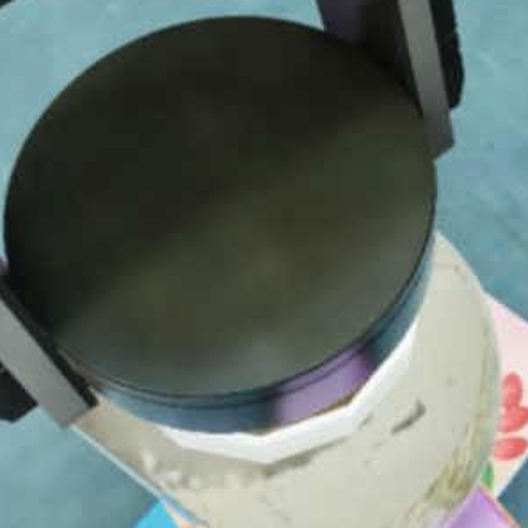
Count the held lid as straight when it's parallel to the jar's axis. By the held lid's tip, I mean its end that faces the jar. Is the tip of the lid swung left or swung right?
It's swung right.

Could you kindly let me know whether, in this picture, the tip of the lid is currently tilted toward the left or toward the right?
The tip is tilted toward the right.

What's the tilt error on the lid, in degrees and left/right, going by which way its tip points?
3° right

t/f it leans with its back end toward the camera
false

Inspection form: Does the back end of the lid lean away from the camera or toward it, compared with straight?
The back end leans 3° away from the camera.

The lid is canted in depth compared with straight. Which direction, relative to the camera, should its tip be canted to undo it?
Away from the camera

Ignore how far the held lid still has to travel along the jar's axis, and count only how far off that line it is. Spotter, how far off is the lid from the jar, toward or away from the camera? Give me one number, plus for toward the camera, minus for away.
-3 mm

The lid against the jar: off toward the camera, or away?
away

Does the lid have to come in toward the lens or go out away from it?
in

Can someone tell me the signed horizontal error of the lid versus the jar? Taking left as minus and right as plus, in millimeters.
-2 mm
